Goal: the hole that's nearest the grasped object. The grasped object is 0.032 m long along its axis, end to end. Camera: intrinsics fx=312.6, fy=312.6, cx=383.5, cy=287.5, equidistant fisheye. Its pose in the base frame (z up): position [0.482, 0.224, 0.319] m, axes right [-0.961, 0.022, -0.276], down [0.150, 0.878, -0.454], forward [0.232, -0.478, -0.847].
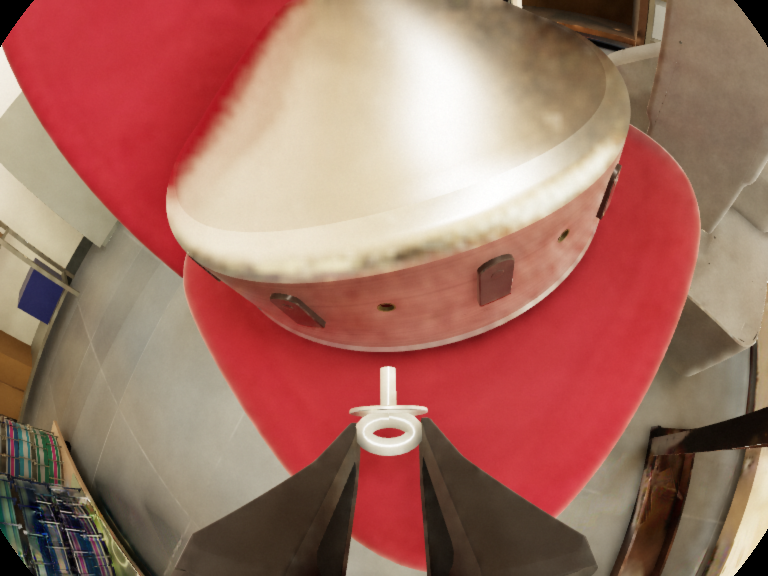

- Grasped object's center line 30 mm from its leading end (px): [389, 451]
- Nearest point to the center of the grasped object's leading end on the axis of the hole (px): [388, 373]
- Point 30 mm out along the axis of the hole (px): [388, 378]
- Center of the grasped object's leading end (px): [387, 368]
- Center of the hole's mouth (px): [386, 307]
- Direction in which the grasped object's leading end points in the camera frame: [-0.02, -0.88, 0.48]
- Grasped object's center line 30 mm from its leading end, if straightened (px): [389, 451]

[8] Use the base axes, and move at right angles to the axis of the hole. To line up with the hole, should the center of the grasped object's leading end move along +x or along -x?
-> +x

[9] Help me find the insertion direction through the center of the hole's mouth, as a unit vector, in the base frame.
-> [0.00, -1.00, 0.00]

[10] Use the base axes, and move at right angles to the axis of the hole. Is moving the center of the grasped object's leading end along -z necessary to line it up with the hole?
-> Yes

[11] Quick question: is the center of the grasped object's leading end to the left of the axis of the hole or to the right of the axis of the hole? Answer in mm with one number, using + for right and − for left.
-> -0.2

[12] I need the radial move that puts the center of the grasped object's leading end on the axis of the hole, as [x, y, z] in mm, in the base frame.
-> [1.8, 0.0, -7.3]
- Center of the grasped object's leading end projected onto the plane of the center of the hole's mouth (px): [385, 300]

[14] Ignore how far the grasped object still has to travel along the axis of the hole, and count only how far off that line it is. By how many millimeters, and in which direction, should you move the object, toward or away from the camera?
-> 7.5 mm away from the camera
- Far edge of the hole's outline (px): [386, 311]
